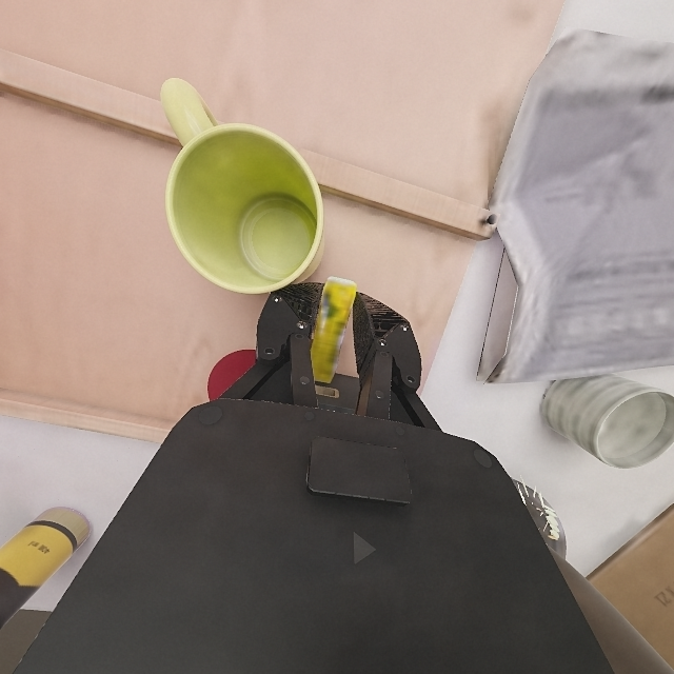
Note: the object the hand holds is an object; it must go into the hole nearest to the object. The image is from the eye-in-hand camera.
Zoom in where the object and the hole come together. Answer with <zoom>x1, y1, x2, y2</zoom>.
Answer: <zoom>240, 270, 410, 440</zoom>
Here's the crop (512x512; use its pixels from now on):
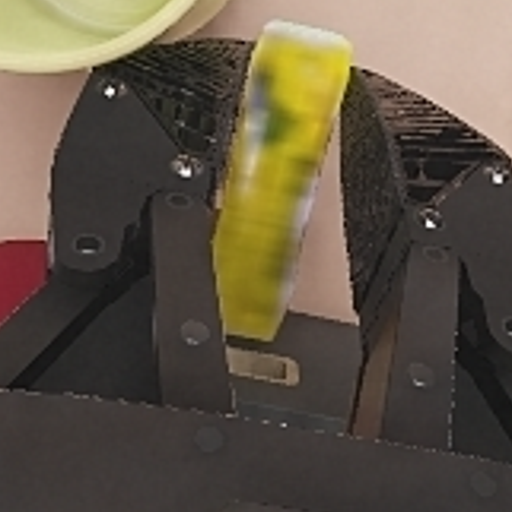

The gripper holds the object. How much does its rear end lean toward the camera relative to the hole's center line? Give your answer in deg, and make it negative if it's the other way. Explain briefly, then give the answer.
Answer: If it were straight, the object would be seen about 66° from end-on
It's seen about 51° from end-on
Its rear end leans 66 - 51 = 15° toward the camera, so its leading end points away from the camera
=> +15

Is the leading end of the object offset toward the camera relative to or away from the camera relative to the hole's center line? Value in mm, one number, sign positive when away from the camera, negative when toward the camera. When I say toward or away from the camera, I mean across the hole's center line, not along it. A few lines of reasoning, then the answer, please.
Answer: Leading end at (237, 328), hole at (236, 360)
Gap along the axis ≈ 3.4 mm
Pushed straight in, it lands at (235, 338)
Its miss has a component of 21.2 px away from the camera
Scale that way ≈ 1.52 px/mm
Offset = 21.2 / 1.52 = 13.9 mm
=> +13.9

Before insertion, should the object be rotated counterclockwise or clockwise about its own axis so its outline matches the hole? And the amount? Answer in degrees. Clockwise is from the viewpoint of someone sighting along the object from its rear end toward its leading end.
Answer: clockwise, 1°

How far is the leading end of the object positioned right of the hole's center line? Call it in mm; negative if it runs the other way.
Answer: -1.7

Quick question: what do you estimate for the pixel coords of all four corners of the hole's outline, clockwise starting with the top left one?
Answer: (187, 340), (285, 360), (287, 381), (182, 361)

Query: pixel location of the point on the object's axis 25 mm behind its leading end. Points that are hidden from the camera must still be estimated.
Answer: (253, 260)

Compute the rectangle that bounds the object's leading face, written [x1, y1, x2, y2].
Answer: [198, 312, 274, 344]

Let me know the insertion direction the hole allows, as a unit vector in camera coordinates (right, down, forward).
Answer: [-0.23, 0.95, 0.23]

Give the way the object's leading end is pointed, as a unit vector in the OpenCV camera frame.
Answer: [-0.22, 0.85, 0.47]

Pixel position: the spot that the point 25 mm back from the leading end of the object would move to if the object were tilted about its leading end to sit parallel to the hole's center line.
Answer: (255, 250)
